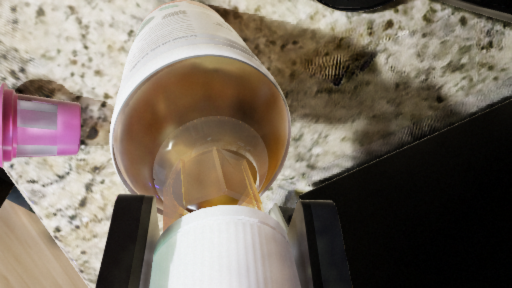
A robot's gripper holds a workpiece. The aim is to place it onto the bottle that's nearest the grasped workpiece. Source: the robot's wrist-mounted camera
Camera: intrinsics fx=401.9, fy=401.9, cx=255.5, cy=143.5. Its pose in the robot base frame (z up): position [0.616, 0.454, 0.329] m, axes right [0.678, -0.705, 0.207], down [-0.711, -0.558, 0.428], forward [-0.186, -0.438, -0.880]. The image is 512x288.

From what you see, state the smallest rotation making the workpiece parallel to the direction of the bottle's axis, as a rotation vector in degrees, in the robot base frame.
[-3, 9, 0]
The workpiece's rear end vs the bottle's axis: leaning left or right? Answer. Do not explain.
left
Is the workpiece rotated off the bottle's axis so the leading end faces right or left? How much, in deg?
5° right
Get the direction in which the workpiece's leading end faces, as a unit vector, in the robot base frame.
[0.15, 0.05, -0.99]
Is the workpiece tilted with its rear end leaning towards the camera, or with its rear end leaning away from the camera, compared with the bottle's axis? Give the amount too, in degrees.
8° away
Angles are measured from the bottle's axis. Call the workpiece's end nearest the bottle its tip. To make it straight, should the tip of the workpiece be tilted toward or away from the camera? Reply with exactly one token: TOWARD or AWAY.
AWAY
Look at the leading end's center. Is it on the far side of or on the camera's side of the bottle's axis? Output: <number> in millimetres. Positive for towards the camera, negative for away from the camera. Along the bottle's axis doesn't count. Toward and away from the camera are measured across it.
0.1
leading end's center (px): [222, 256]
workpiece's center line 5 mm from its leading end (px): [224, 274]
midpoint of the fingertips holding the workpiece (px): [228, 214]
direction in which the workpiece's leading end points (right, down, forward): [-0.14, -0.56, 0.82]
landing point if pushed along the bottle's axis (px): [218, 235]
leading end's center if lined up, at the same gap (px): [223, 256]
